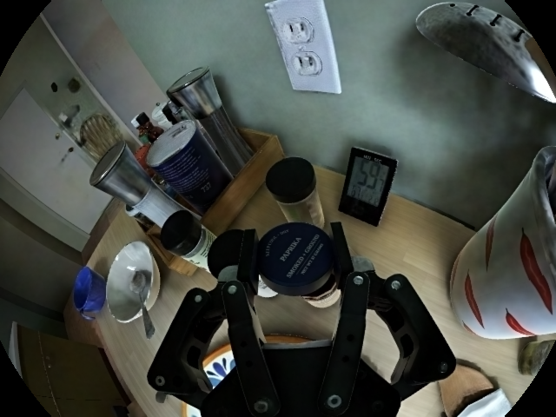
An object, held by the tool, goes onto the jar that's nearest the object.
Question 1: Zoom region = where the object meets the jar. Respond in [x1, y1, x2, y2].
[230, 190, 370, 330]
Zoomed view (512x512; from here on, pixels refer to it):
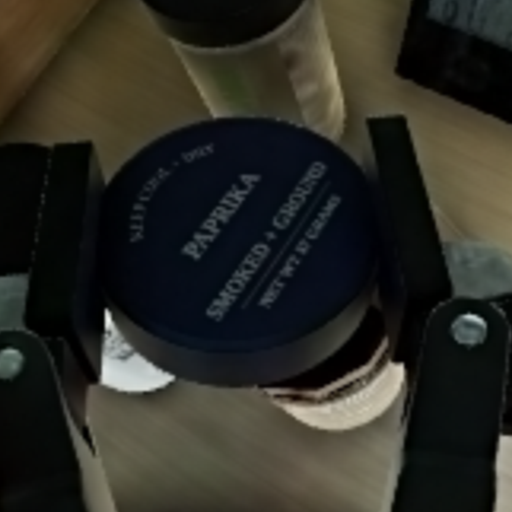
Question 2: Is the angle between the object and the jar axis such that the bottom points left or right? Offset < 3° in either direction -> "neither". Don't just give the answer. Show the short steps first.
Bottom at (238, 262)
10 mm back along its center line: (235, 230)
If it were straight, that would be at (225, 245)
The difference has a component of 9.5 px right
At about 5.75 px/mm, that's 9.5 / 5.75 = 1.7 mm
Its tail end leans asin(1.7 / 10) = 10° that way, so its bottom points left
Answer: left
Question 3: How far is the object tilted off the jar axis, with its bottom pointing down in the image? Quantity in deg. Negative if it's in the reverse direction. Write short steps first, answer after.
Bottom at (238, 262)
10 mm back along its center line: (235, 230)
If it were straight, that would be at (225, 245)
The difference has a component of 14.9 px up in the image
At about 5.5 px/mm, that's 14.9 / 5.5 = 2.7 mm
Its tail end leans asin(2.7 / 10) = 16° that way, so its bottom points down in the image
Answer: 16
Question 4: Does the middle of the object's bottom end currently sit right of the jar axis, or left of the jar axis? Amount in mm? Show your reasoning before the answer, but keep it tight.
Bottom at (238, 262), jar at (297, 288)
Gap along the axis ≈ 24.3 mm
Pushed straight on, it lands at (264, 295)
Its miss has a component of 33.4 px left
Scale that way ≈ 4.74 px/mm
Offset = 33.4 / 4.74 = 7.0 mm
Answer: left, 7.0 mm
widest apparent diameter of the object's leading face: 275 px
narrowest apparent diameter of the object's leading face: 228 px
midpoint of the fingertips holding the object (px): (229, 157)
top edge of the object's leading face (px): (236, 159)
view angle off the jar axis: 17°
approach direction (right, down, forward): [0.29, 0.51, 0.81]
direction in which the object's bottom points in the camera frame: [0.12, 0.74, 0.66]
